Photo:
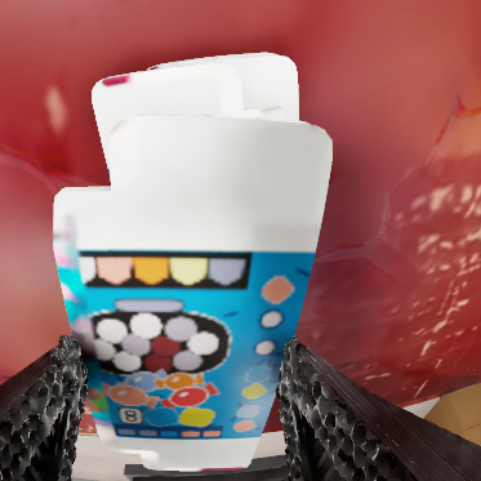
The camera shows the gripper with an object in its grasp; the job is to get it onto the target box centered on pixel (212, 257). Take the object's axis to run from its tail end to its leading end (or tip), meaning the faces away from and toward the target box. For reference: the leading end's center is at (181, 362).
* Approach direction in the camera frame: [0.01, -0.54, 0.84]
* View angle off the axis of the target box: 38 degrees
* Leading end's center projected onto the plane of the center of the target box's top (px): (182, 268)
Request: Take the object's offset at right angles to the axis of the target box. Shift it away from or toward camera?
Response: Toward
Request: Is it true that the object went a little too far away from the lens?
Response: Yes
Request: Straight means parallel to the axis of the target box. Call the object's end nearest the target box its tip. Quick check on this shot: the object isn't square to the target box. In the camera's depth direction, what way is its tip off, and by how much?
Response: Away from the camera, 7°
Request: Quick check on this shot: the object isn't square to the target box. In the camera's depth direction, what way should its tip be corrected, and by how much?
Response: Toward the camera, 7°
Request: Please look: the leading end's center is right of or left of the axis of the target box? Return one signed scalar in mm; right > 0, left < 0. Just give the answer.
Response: -11
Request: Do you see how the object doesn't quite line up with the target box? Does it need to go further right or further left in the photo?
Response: It needs to go further right.
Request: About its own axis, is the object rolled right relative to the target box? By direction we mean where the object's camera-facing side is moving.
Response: Yes
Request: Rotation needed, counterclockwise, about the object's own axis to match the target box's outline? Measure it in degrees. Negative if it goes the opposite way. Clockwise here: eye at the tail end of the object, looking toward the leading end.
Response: 9
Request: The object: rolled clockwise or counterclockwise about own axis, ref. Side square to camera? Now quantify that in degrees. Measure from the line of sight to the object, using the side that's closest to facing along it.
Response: 1 degree clockwise
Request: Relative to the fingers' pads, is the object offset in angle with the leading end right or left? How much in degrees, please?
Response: Hard to tell from this view: somewhere between 24 degrees left and 6 degrees right. A closer look or another angle would help.
